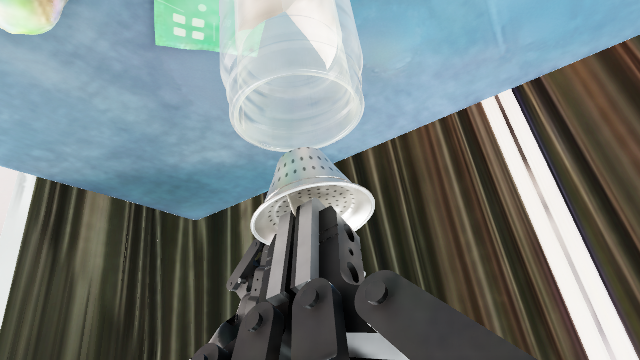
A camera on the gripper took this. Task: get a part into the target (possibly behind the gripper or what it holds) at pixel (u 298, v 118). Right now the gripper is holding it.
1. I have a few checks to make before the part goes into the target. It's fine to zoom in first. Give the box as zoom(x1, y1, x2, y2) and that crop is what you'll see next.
zoom(200, 30, 430, 260)
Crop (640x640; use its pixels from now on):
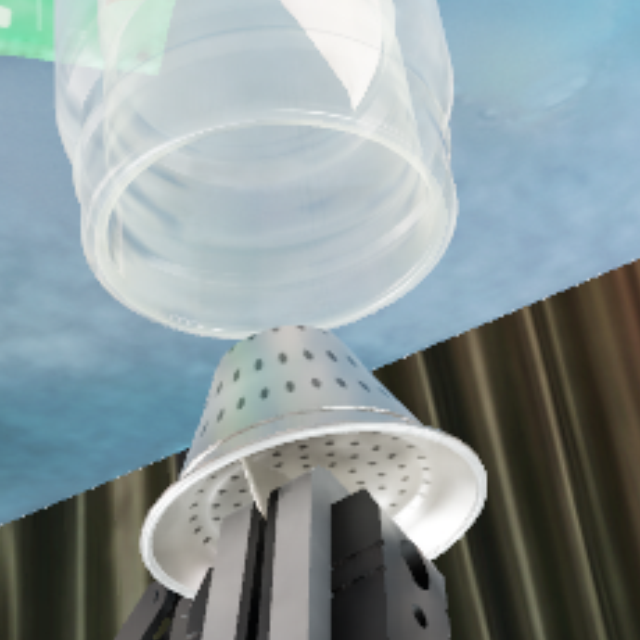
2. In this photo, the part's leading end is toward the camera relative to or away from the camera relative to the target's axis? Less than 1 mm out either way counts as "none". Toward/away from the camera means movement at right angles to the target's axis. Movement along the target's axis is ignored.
Away
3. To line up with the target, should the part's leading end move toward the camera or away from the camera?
Toward
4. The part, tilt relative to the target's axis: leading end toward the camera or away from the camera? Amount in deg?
Away, 8°
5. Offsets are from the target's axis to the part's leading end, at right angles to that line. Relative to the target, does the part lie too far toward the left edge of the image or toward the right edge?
It lies too far toward the left edge.
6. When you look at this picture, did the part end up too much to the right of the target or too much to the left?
left
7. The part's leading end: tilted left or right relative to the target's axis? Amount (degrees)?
Left, 5°
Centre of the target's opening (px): (273, 244)
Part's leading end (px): (282, 369)
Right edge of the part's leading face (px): (352, 357)
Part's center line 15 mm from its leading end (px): (301, 453)
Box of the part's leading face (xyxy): [211, 322, 352, 412]
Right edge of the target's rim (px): (436, 226)
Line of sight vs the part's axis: 53°
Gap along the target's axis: 17.2 mm
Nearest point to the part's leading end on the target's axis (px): (285, 343)
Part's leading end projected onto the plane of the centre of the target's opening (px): (271, 274)
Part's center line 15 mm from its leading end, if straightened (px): (293, 462)
